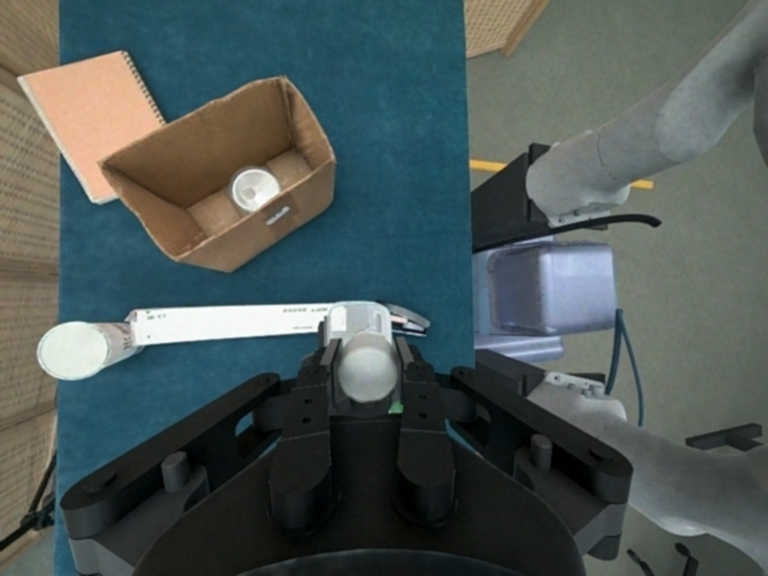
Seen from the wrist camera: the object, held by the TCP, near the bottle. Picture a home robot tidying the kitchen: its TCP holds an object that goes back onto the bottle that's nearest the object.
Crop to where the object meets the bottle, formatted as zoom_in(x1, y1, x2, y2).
zoom_in(320, 310, 420, 410)
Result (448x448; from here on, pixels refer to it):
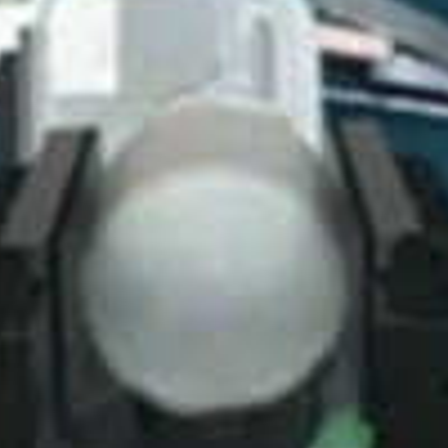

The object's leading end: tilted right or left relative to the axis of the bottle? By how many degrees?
Right, 8°

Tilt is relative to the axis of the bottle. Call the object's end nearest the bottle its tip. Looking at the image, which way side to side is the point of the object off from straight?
Right

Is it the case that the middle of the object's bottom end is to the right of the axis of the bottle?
No

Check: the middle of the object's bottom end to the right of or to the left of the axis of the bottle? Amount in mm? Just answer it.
Left, 4.7 mm

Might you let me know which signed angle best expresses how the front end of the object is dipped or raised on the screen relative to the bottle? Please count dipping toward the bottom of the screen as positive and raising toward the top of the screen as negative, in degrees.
-11°

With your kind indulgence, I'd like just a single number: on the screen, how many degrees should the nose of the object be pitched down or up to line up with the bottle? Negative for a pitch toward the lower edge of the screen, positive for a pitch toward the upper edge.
-11°
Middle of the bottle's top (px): [230, 186]
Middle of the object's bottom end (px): [215, 218]
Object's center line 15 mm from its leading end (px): [214, 273]
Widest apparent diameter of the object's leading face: 244 px
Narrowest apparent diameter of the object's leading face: 227 px
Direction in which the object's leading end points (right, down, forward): [-0.06, -0.16, 0.99]

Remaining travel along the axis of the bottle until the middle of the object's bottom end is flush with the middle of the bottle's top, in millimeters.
Unclear at this size: about 7 to 26 mm. A closer look would settle it.
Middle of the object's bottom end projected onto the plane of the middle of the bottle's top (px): [199, 187]
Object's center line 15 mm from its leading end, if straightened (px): [231, 250]
